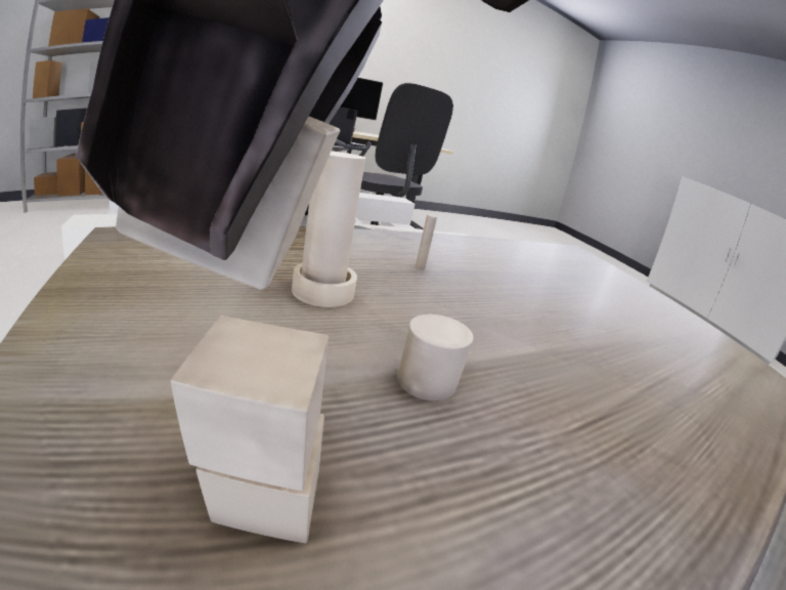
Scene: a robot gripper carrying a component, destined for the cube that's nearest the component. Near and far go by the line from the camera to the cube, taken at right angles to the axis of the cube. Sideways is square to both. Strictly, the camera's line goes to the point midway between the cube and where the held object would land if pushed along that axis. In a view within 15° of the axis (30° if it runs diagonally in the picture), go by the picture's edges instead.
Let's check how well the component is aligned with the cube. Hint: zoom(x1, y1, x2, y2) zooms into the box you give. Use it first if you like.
zoom(60, 90, 470, 500)
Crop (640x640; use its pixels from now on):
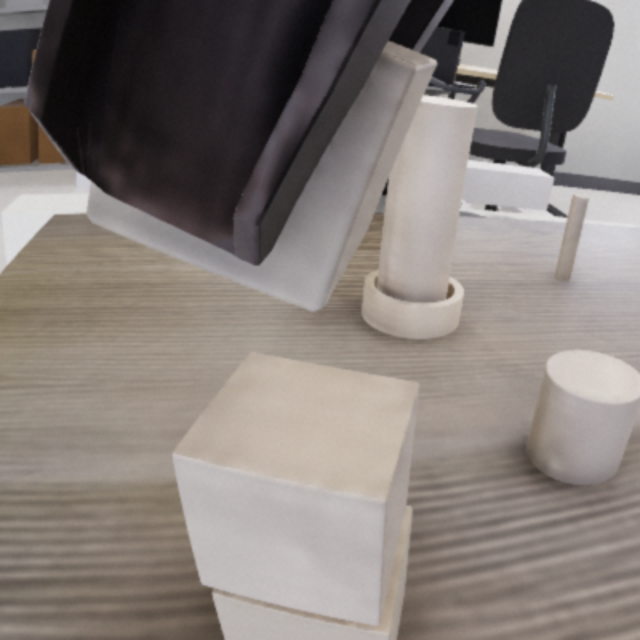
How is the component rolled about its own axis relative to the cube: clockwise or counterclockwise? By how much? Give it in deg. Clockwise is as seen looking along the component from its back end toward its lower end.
Counterclockwise, 4 deg
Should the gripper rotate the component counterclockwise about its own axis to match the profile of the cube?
No
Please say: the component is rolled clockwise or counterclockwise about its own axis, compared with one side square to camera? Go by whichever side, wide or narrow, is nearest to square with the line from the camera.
Clockwise
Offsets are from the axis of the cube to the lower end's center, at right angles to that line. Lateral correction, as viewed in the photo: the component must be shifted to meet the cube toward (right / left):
Right
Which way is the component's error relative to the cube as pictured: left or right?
Left
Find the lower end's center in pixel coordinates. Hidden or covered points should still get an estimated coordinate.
(238, 226)
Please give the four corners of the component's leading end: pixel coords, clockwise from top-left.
(77, 221), (186, 164), (366, 233), (319, 319)
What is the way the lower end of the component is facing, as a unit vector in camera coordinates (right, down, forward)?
[-0.42, 0.83, 0.37]
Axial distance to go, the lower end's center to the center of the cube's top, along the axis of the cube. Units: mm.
27 mm
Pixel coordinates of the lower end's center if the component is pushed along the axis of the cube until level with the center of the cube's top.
(242, 406)
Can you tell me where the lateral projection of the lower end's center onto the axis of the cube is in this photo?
(311, 234)
